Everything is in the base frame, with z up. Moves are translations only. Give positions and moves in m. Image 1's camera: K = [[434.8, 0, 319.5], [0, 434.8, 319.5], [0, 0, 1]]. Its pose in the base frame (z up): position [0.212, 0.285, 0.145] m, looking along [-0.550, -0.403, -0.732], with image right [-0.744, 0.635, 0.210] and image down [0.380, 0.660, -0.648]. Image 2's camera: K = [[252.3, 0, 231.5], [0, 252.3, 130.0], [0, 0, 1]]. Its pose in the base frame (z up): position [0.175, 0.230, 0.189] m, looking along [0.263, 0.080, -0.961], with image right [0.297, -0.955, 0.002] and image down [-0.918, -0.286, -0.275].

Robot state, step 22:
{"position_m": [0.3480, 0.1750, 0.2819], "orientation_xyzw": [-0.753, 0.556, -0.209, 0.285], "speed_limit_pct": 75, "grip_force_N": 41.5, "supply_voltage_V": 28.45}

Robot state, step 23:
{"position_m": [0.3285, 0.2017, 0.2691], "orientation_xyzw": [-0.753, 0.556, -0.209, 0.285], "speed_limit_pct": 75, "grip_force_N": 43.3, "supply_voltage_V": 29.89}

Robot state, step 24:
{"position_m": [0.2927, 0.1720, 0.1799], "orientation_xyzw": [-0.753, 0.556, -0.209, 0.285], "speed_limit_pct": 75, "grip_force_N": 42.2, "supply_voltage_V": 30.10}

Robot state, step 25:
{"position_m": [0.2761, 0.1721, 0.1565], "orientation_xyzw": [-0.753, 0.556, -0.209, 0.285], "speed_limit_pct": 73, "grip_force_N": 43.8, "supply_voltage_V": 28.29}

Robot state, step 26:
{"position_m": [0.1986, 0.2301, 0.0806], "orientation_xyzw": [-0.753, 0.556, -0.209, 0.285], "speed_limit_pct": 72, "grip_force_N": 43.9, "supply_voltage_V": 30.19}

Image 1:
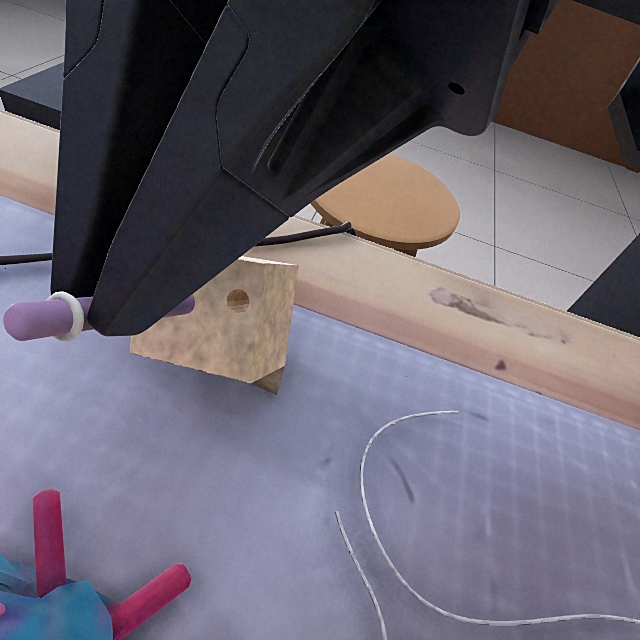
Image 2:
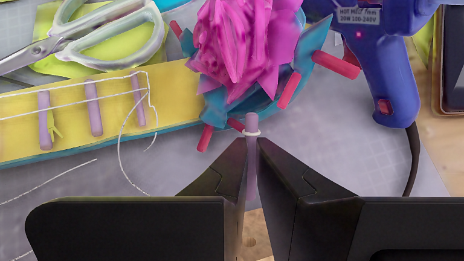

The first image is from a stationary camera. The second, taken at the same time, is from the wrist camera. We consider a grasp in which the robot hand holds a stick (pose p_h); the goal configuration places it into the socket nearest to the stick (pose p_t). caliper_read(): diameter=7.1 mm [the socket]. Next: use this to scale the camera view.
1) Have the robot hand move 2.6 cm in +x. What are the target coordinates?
[0.2246, 0.2301, 0.0806]

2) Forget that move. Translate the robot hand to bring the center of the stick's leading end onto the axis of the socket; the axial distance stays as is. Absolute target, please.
[0.1996, 0.2303, 0.0792]
